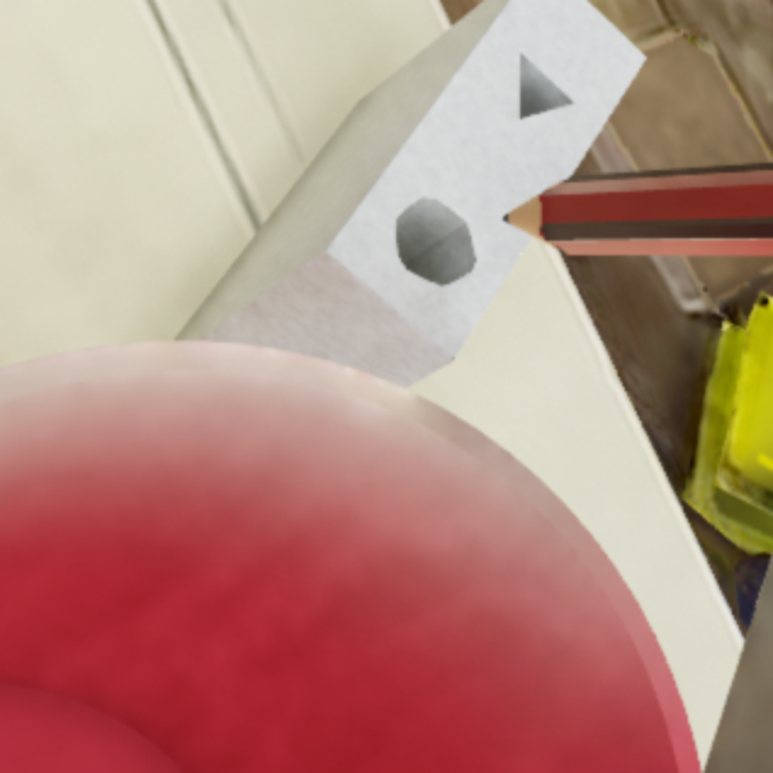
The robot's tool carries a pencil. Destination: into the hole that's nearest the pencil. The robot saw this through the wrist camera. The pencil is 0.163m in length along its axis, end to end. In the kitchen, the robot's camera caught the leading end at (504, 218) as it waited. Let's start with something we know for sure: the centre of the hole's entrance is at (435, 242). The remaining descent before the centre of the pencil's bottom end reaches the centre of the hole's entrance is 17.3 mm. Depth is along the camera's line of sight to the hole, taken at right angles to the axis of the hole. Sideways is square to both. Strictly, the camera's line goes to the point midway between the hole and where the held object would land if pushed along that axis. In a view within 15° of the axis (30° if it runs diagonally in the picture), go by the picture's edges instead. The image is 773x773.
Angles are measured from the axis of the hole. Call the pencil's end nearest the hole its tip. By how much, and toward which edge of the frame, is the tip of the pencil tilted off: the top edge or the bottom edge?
13.0° toward the top edge
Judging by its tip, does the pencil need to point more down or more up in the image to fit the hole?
down
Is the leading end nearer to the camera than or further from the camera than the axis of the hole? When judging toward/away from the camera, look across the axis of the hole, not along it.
nearer
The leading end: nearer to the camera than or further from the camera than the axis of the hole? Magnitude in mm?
nearer, 3.5 mm
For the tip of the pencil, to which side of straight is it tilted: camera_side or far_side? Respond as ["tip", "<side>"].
["tip", "far_side"]
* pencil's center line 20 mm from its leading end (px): (592, 215)
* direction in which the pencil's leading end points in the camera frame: [-0.61, -0.03, 0.80]
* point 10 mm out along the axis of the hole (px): (480, 212)
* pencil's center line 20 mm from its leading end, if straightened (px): (608, 151)
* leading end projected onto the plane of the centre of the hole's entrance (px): (424, 269)
